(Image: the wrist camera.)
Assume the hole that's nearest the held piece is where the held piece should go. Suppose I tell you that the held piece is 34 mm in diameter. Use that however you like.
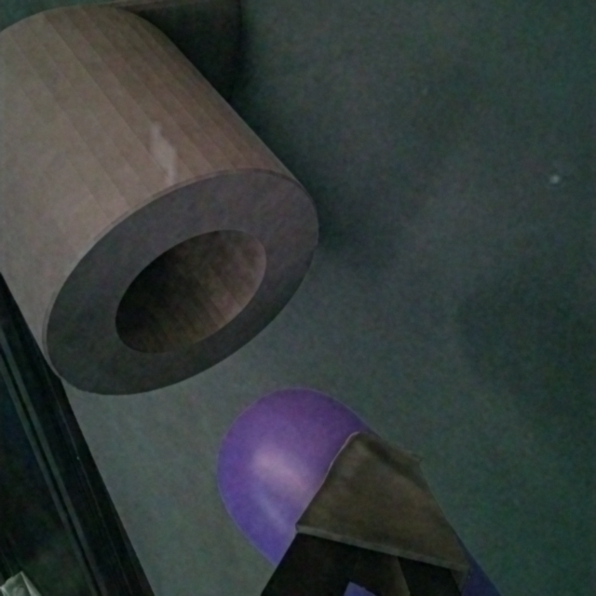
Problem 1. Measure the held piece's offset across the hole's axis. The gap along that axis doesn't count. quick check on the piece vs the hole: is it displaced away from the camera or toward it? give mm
away from the camera, 17.9 mm
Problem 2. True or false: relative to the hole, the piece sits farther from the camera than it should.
True
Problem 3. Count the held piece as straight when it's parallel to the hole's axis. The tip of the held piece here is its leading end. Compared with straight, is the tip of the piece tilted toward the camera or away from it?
The tip is tilted 4.9° toward the camera.
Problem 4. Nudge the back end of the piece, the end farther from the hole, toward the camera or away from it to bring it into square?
Toward the camera
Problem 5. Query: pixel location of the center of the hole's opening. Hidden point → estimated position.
(194, 294)
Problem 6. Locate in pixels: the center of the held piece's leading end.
(245, 415)
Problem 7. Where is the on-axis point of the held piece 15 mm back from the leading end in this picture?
(292, 463)
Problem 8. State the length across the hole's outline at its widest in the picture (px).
170
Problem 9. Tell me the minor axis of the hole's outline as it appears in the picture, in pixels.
95
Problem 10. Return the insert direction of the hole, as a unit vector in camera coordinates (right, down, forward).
[-0.55, -0.69, 0.48]
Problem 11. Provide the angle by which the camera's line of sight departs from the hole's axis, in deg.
56.2
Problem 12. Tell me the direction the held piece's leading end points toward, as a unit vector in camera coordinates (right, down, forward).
[-0.69, -0.62, 0.37]
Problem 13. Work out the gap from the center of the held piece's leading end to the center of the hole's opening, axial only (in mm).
22.0
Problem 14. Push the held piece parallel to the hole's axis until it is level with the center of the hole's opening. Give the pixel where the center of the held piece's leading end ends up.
(197, 343)
